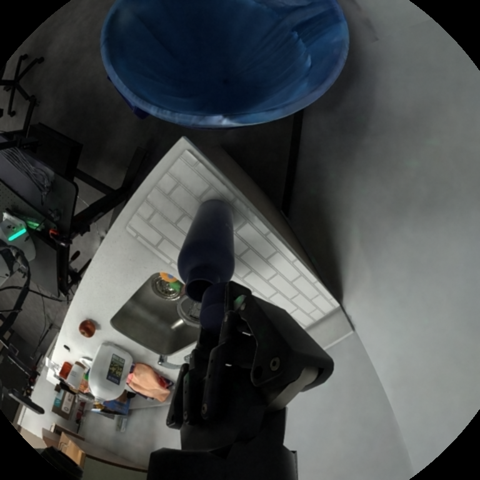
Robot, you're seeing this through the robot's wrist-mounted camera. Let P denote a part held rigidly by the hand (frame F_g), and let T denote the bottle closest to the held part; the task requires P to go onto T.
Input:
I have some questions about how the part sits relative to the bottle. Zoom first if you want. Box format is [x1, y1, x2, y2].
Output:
[170, 220, 300, 350]
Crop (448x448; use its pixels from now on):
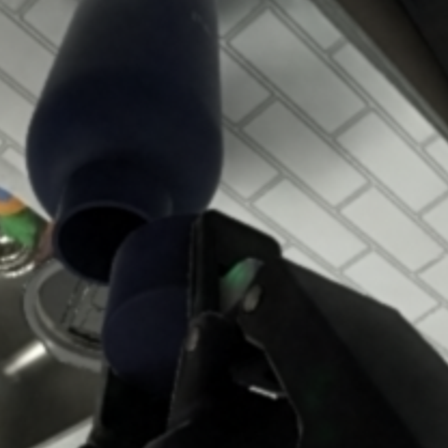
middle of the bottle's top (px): x=109, y=246
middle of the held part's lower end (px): x=192, y=275
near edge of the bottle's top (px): x=111, y=200
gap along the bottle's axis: 26 mm
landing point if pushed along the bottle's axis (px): x=193, y=213

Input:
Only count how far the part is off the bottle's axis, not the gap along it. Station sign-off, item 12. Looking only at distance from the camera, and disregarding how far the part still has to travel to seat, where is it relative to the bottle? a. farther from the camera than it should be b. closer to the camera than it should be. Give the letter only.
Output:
b

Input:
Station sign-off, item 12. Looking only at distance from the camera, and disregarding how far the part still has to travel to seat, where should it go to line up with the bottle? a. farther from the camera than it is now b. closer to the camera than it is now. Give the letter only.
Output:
a

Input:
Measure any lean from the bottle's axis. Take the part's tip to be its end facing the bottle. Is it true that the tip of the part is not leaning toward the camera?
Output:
Yes

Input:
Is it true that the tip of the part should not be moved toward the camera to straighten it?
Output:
No
